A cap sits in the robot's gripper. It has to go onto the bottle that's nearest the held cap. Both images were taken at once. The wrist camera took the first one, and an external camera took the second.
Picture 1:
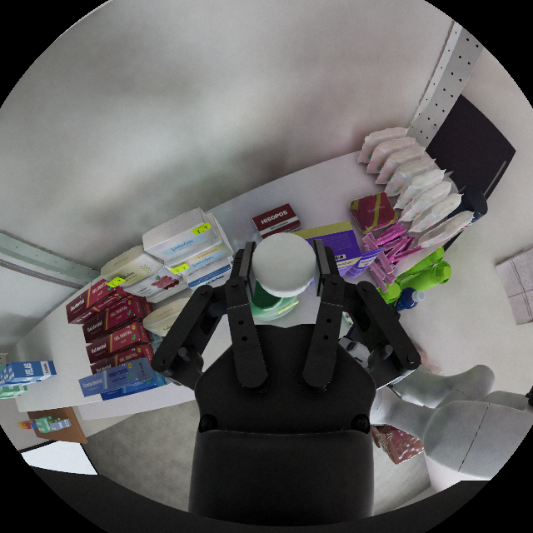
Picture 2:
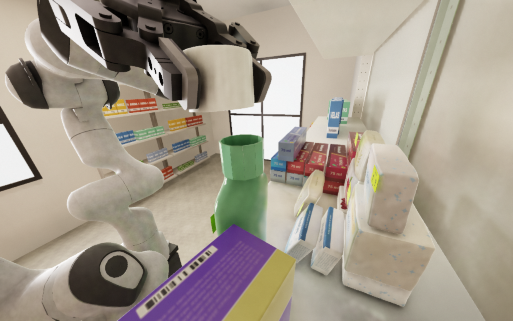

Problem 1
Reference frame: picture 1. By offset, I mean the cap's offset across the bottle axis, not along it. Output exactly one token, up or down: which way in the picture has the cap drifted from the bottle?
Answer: up
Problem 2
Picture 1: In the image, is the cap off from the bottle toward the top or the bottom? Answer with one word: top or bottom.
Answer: top
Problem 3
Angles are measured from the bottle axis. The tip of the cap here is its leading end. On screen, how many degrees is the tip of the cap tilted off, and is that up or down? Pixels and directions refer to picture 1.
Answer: 2°, up
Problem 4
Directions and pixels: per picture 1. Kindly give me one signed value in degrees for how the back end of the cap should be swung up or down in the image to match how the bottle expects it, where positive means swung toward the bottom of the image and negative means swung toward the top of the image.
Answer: -2°
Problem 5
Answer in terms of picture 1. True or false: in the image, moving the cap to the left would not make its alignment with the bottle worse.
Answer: True
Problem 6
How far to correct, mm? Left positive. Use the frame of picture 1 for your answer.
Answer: 20.0 mm
